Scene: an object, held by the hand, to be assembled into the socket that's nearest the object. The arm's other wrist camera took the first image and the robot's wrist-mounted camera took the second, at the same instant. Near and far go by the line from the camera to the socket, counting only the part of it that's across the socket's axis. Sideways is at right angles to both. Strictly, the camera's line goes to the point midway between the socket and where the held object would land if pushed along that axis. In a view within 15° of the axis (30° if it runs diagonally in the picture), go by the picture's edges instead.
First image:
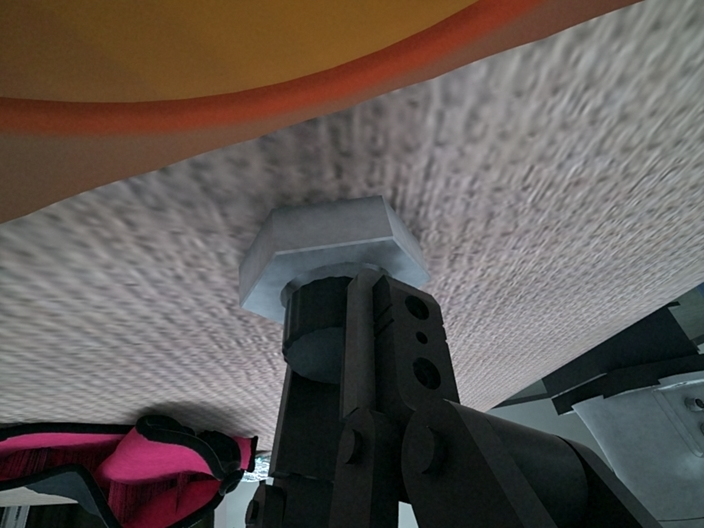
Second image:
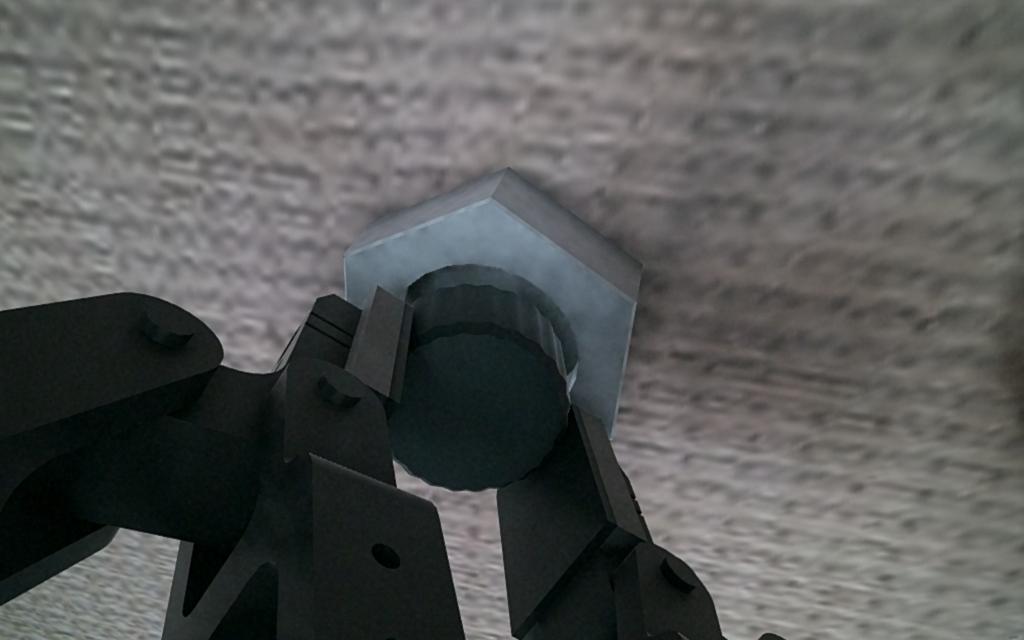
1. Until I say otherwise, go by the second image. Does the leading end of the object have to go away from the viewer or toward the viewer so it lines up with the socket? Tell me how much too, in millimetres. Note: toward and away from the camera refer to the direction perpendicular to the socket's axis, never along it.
away, 0.4 mm
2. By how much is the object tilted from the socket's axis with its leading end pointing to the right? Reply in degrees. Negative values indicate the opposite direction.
-11
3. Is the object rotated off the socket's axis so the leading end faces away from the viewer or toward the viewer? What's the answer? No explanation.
away
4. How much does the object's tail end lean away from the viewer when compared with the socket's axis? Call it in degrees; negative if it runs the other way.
-11
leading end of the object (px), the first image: x=339, y=312
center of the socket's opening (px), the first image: x=337, y=293
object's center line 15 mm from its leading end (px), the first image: x=340, y=357
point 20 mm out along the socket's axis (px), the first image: x=348, y=357
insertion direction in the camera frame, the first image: [-0.17, -0.84, 0.52]
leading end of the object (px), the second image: x=471, y=368
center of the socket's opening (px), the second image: x=481, y=351
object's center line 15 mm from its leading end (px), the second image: x=471, y=415
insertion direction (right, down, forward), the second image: [0.21, -0.51, 0.83]
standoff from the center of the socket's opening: 6.3 mm
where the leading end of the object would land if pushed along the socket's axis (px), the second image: x=480, y=348
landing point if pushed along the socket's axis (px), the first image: x=336, y=293
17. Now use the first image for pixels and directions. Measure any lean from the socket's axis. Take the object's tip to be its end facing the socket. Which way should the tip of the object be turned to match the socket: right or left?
Left
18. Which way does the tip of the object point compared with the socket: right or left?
Right
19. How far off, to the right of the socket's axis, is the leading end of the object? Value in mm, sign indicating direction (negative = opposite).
-0.5
